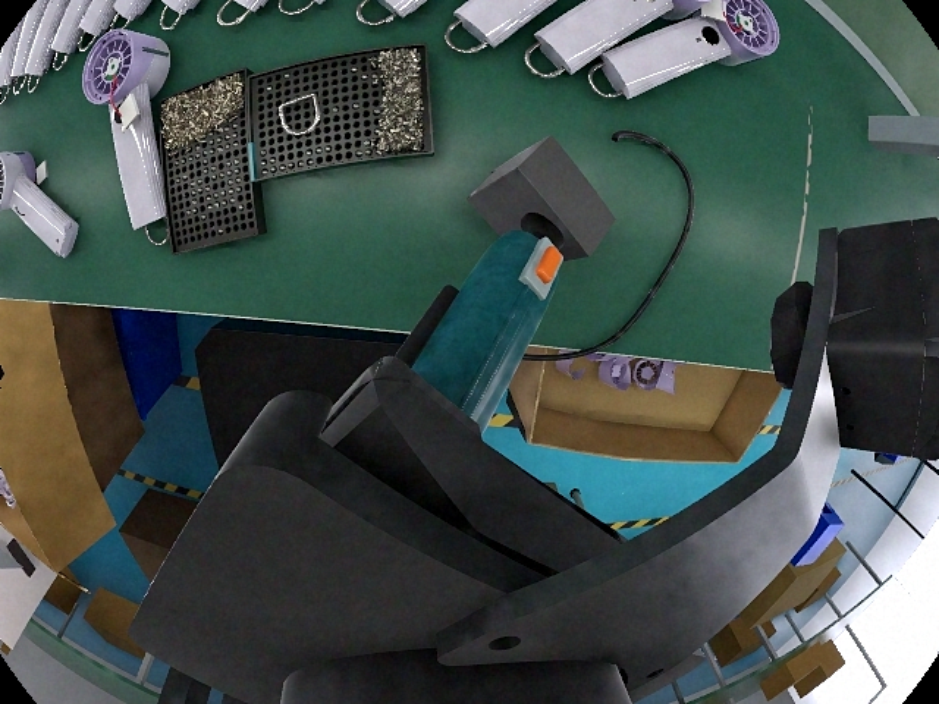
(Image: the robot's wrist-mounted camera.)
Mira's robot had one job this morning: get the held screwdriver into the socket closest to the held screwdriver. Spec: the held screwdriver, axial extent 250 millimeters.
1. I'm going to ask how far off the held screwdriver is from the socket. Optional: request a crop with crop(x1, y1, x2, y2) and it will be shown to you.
crop(420, 180, 640, 400)
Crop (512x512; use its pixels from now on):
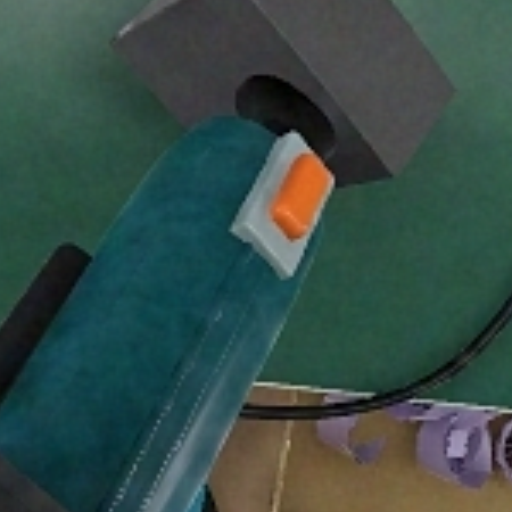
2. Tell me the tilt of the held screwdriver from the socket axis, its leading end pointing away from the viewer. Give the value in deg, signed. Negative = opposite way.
19
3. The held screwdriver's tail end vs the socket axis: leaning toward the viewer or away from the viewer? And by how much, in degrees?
19° toward
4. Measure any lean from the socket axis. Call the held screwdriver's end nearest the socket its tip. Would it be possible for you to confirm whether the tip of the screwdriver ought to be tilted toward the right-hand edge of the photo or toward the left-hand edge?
It ought to be tilted toward the right-hand edge.
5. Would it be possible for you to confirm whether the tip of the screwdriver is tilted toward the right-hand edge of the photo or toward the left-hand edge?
It is tilted toward the left-hand edge.
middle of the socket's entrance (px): [284, 121]
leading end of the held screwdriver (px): [274, 133]
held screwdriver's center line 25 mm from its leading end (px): [239, 195]
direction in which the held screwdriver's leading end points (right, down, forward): [0.42, -0.73, 0.53]
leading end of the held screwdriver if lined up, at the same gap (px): [273, 134]
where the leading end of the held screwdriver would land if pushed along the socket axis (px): [285, 120]
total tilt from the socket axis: 20°
